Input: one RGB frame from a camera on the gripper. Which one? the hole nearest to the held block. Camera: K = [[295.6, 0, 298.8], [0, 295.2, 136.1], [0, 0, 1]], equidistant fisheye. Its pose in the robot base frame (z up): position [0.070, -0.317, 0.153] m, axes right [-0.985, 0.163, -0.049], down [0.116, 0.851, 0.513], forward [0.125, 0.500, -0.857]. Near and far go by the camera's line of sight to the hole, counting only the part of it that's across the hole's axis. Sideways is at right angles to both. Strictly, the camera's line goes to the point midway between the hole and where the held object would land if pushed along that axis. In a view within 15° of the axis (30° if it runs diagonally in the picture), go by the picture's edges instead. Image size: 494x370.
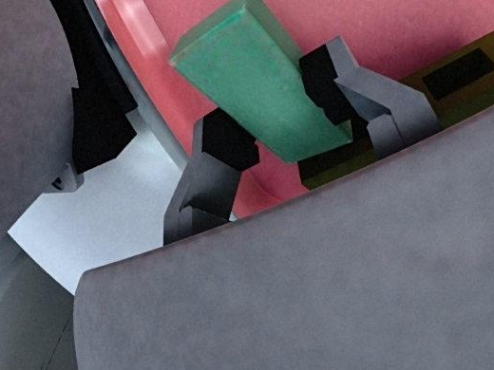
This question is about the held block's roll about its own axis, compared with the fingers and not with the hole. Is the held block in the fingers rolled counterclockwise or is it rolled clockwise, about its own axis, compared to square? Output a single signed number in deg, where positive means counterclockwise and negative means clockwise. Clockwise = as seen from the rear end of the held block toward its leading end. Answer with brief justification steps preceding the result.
Across its leading end, its midline runs from (287, 151) to (352, 128)
Square in the fingers, that would run from (287, 155) to (351, 124)
So it's rolled about 7° clockwise
Answer: -7
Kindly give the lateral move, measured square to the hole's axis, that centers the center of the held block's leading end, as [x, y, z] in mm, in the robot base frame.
[-9.4, -5.7, -4.1]
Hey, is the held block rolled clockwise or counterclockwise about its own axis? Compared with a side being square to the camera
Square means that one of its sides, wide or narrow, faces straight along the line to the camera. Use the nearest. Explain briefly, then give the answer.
Across its leading end, its midline runs from (287, 151) to (352, 128)
Square to the camera, that would run from (291, 165) to (345, 115)
So it's rolled about 31° clockwise
Answer: clockwise
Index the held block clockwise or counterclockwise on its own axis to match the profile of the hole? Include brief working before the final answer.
Across its leading end, its midline runs from (287, 151) to (352, 128)
Matched to the hole, that would run from (287, 156) to (351, 124)
So it's rolled about 9° clockwise
Answer: counterclockwise
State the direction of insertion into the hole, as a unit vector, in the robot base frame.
[-0.37, 0.86, -0.35]
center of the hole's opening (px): (348, 130)
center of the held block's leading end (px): (318, 140)
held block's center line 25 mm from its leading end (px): (282, 102)
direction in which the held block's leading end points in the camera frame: [0.52, 0.52, 0.67]
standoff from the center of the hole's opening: 7.5 mm
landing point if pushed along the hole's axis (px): (327, 149)
